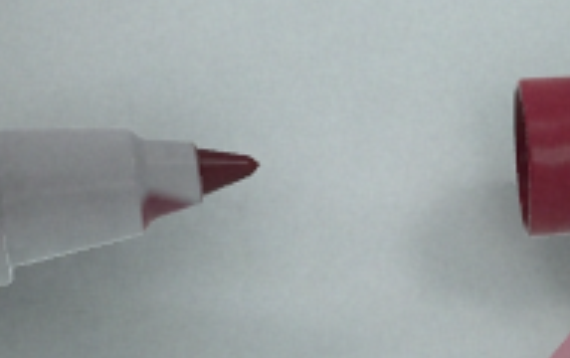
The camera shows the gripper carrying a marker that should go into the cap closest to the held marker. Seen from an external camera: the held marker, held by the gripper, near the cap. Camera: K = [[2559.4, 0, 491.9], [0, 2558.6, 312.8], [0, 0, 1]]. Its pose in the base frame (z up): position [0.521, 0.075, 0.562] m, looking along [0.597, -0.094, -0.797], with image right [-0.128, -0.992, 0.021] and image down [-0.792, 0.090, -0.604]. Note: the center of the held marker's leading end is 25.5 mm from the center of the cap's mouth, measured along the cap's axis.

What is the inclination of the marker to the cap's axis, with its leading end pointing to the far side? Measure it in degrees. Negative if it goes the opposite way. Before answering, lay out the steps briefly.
If it were straight, the marker would be seen about 91° from end-on
It's seen about 87° from end-on
Its tail end leans 91 - 87 = 4° to the near side, so its leading end points to the far side
So: +4
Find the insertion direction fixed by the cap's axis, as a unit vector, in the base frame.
[-0.03, -1.00, 0.01]
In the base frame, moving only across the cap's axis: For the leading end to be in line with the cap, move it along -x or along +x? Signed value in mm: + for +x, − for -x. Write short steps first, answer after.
Move toward the bottom of the picture ≈ 1.0 mm, along [-0.76, 0.02, -0.65]
Move to the far side ≈ 1.8 mm, along [0.65, -0.03, -0.76]
x: 1.0 × -0.76 + 1.8 × 0.65 = 0.4 mm
So: +0.4
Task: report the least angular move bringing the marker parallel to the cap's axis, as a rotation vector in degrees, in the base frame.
[-1, 0, -6]
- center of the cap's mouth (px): [521, 158]
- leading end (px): [260, 164]
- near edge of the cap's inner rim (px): [527, 158]
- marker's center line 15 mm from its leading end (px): [105, 184]
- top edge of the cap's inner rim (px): [517, 87]
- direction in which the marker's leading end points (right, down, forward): [0.98, -0.14, 0.14]
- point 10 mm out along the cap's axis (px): [420, 164]
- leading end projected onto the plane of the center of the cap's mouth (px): [522, 147]
